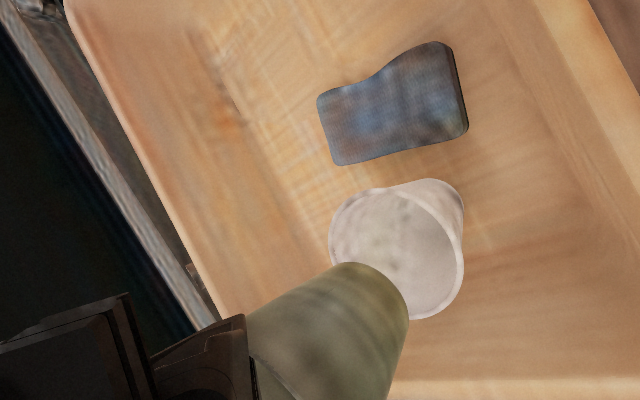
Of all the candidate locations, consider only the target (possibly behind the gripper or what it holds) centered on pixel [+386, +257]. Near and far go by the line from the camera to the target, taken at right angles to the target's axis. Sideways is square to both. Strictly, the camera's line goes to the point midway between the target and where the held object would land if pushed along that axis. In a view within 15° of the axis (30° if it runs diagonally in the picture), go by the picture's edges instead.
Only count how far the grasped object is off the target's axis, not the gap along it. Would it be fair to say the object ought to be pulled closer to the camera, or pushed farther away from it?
pulled
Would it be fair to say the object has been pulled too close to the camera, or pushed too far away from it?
pushed
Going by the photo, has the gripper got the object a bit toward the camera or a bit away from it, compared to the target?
A bit away from the camera, 14.3 mm.
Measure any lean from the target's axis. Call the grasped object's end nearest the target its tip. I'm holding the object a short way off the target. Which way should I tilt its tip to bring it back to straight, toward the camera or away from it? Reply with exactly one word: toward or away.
away
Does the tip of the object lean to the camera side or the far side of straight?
It leans to the camera side, by 4°.
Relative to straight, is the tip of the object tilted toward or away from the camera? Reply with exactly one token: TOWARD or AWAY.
TOWARD
